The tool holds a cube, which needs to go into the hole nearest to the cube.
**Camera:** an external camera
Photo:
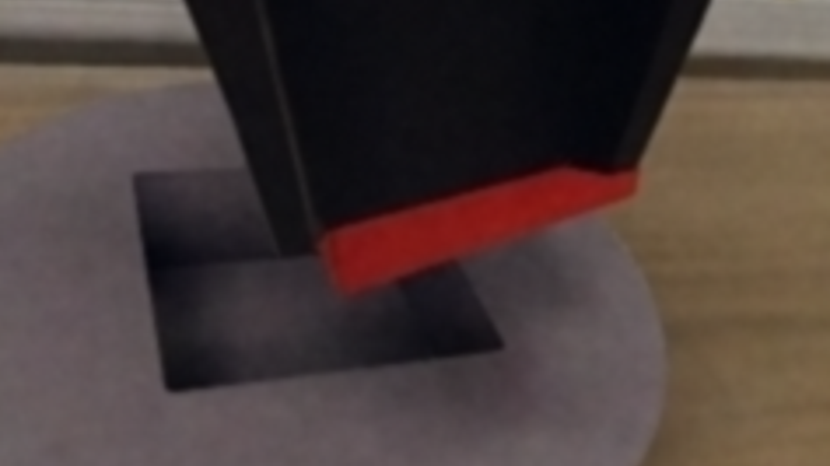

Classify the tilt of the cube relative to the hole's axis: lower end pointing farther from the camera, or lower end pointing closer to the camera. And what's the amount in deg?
farther, 9°
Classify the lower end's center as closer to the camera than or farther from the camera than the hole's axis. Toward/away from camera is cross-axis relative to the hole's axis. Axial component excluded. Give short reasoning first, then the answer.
Lower end at (428, 151), hole at (305, 254)
Gap along the axis ≈ 9.9 mm
Pushed straight in, it lands at (410, 230)
Its miss has a component of 42.5 px farther from the camera
Scale that way ≈ 5.96 px/mm
Offset = 42.5 / 5.96 = 7.1 mm
So: farther
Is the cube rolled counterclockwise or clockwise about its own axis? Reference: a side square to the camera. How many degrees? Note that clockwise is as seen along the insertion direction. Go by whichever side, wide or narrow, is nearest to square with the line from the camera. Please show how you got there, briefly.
Across its lower end, its midline runs from (290, 195) to (557, 111)
Square to the camera, that would run from (284, 159) to (575, 144)
So it's rolled about 22° counterclockwise
So: counterclockwise, 22°
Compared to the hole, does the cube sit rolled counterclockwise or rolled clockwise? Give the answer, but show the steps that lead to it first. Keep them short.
Across its lower end, its midline runs from (290, 195) to (557, 111)
Matched to the hole, that would run from (287, 188) to (562, 116)
So it's rolled about 4° counterclockwise
So: counterclockwise
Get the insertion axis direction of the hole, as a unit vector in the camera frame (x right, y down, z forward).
[-0.15, 0.76, 0.63]
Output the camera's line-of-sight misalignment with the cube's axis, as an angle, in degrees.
51°
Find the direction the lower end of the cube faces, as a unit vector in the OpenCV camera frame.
[0.08, 0.69, 0.72]
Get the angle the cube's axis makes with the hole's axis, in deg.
15°
